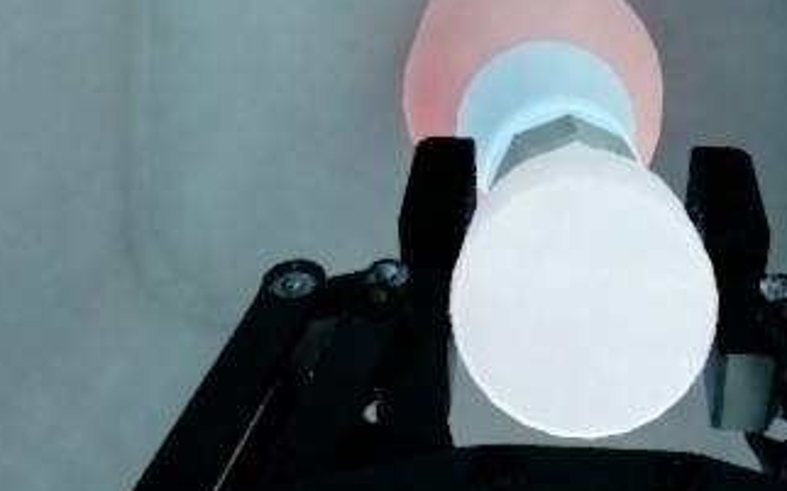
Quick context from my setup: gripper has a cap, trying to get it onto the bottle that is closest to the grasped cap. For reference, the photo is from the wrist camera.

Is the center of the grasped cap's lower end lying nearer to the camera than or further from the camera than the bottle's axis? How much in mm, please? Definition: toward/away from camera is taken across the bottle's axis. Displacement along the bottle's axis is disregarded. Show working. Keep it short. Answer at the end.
Leading end at (580, 266), bottle at (573, 213)
Gap along the axis ≈ 23.6 mm
Pushed straight on, it lands at (563, 211)
Its miss has a component of 6.2 px nearer to the camera
Scale that way ≈ 6.57 px/mm
Offset = 6.2 / 6.57 = 0.9 mm
Final answer: 0.9 mm nearer
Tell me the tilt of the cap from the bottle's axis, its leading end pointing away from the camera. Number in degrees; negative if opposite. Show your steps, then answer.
If it were straight, the cap would be seen about 21° from end-on
It's seen about 15° from end-on
Its back end leans 21 - 15 = 6° nearer to the camera, so its leading end points further from the camera
Final answer: 6
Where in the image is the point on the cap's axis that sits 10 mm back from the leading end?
(582, 290)
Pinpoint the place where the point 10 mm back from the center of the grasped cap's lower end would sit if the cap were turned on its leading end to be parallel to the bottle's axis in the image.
(590, 296)
